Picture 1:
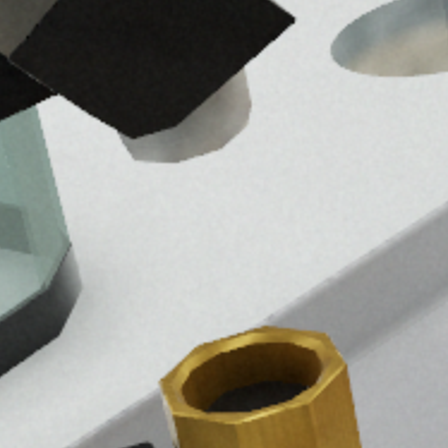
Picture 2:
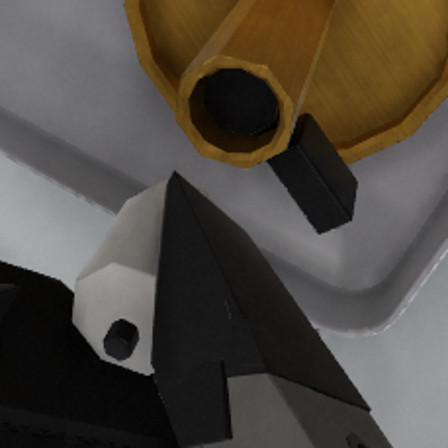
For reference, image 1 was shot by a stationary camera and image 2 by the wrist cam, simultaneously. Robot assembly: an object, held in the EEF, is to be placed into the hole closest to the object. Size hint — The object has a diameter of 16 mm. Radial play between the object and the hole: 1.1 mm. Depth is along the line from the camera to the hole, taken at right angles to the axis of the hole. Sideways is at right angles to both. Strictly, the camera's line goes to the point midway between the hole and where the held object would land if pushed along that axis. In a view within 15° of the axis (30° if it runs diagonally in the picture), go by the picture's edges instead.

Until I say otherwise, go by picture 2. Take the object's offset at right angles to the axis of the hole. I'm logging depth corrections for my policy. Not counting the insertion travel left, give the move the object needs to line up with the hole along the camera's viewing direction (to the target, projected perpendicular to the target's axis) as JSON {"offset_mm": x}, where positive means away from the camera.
{"offset_mm": -2.1}
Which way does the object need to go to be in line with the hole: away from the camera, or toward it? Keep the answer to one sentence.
It needs to go toward the camera.
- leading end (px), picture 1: [186, 136]
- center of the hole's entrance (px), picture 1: [250, 371]
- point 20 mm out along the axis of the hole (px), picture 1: [222, 236]
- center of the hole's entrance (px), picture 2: [232, 113]
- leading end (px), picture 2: [179, 221]
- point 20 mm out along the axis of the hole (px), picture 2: [204, 164]
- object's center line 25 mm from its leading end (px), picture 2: [122, 337]
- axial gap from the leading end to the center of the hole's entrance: 0.0338 m
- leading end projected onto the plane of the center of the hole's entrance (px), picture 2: [231, 123]
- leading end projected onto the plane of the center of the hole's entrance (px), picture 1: [235, 370]
